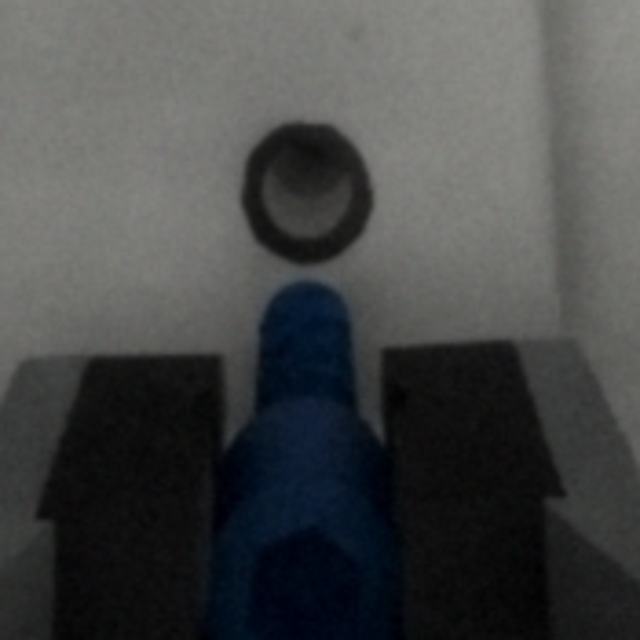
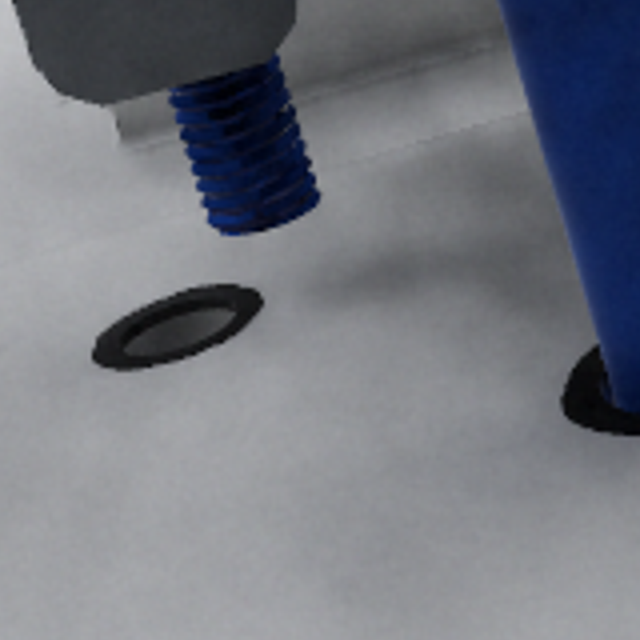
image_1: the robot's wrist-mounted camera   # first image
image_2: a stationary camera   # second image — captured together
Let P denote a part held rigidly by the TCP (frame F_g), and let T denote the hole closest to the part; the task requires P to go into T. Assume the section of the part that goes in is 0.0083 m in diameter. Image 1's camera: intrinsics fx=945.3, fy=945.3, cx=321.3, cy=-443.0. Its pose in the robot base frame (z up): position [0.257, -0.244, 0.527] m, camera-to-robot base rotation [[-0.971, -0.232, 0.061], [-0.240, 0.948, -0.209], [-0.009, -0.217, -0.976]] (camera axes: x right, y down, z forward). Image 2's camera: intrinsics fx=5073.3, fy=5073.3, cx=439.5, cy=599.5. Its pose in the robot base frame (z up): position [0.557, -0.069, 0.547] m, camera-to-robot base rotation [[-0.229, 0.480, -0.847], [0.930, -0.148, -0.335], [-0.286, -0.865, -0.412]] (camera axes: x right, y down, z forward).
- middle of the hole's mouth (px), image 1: (306, 192)
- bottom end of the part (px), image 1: (305, 328)
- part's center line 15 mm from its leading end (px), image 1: (304, 444)
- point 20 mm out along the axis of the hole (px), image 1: (300, 303)
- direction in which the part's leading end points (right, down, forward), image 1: [-0.01, 0.21, 0.98]
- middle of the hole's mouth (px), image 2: (177, 326)
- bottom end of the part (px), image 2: (265, 212)
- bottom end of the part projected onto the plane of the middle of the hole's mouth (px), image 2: (292, 293)
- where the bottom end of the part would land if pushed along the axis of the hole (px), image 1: (307, 290)
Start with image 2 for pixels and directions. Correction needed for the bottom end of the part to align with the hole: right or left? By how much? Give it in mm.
8.4 mm left
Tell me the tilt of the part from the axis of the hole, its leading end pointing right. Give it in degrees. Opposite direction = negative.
-1
